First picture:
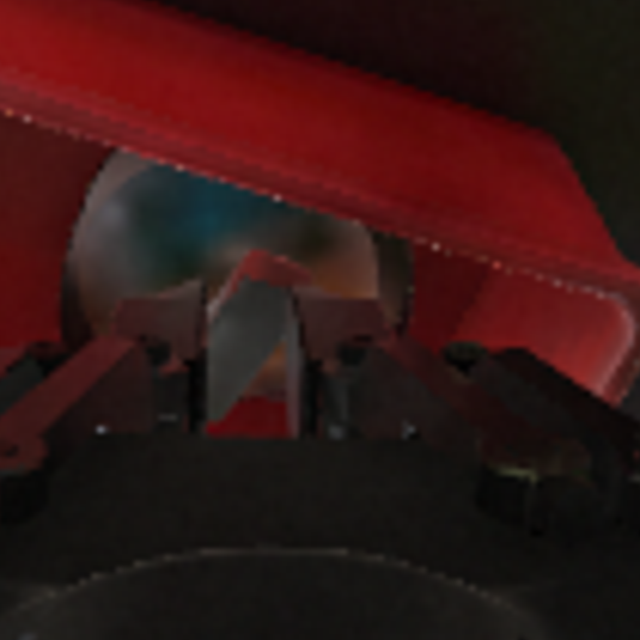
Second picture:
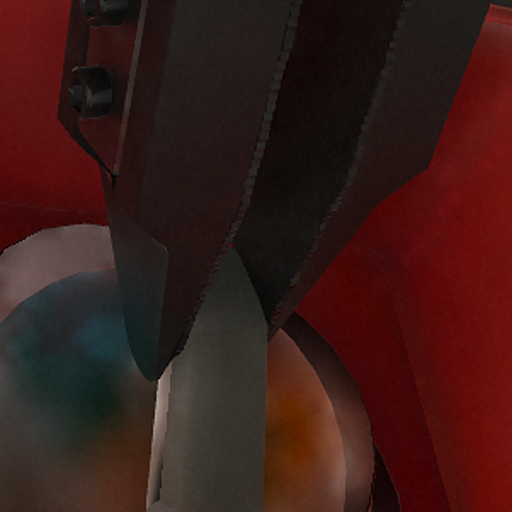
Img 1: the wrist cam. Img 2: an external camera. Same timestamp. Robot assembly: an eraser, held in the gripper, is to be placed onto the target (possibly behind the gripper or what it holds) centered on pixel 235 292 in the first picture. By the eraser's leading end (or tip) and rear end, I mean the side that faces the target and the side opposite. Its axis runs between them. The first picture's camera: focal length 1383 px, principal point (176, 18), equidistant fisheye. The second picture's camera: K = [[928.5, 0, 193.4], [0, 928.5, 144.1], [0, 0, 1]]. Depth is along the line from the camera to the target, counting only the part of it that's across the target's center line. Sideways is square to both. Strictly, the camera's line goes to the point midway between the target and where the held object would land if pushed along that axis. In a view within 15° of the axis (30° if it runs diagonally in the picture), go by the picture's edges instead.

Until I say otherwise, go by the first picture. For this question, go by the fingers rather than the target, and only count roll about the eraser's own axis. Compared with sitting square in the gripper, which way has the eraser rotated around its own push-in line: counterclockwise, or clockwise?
It has rotated clockwise, by 27 degrees.
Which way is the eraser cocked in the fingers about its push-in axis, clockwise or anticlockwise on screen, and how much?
clockwise, 27°
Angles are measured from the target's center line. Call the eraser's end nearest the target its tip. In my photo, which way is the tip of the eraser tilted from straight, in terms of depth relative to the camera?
Toward the camera
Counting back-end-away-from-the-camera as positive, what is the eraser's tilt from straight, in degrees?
8 degrees
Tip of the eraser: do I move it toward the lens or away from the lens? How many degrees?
Away from the lens, 8°
